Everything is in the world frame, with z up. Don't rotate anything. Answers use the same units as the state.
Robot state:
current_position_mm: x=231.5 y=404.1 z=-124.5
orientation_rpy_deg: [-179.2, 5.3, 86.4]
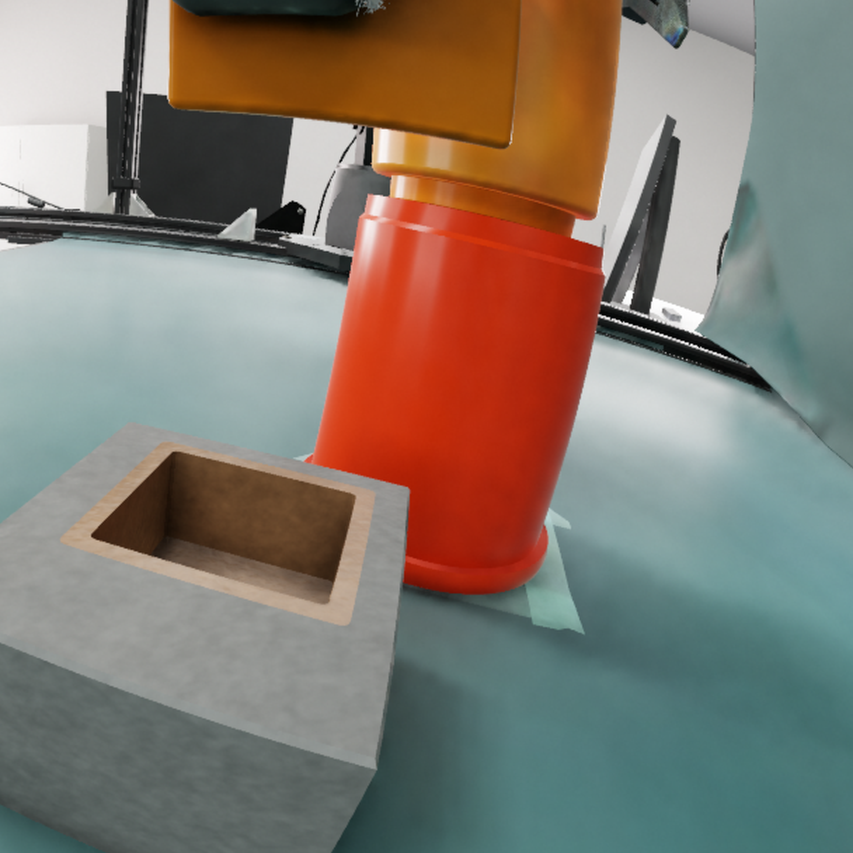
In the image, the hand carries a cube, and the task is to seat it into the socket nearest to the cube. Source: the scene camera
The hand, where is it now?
x=231.5 y=404.1 z=-124.5
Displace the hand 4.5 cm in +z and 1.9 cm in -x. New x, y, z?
x=212.5 y=404.1 z=-79.5
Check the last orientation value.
[-179.2, 5.3, 86.4]
